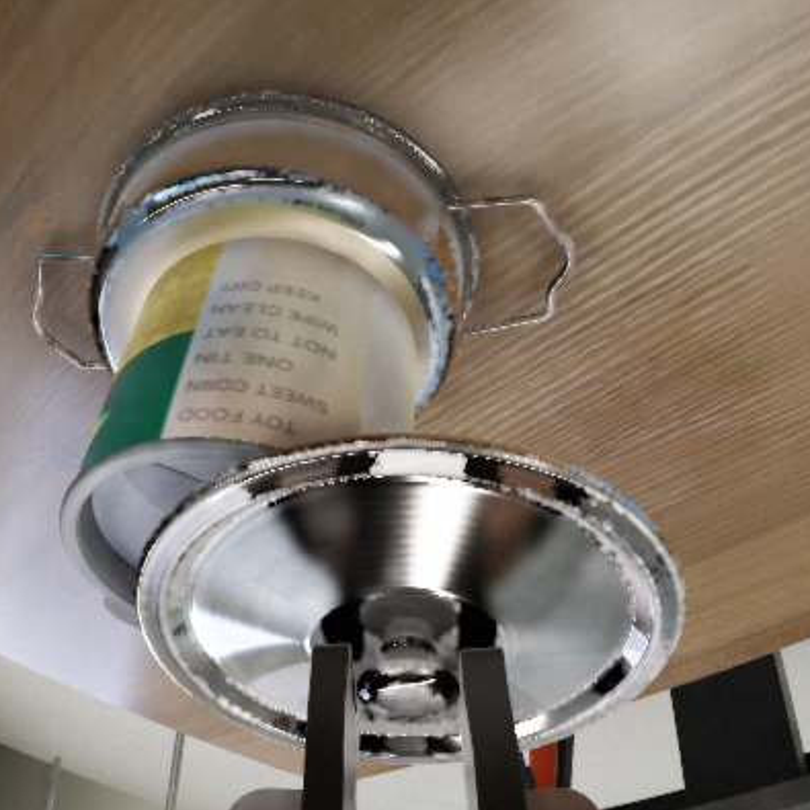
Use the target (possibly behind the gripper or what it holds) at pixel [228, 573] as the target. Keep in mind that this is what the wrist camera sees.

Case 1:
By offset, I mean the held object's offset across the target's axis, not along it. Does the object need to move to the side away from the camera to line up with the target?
No
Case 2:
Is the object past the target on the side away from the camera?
Yes
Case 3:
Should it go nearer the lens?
Yes
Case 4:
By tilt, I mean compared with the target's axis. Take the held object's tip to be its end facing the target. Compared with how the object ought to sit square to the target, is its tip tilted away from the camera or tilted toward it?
Away from the camera
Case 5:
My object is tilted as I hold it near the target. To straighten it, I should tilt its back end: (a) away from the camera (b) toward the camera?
a
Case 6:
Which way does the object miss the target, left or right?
right
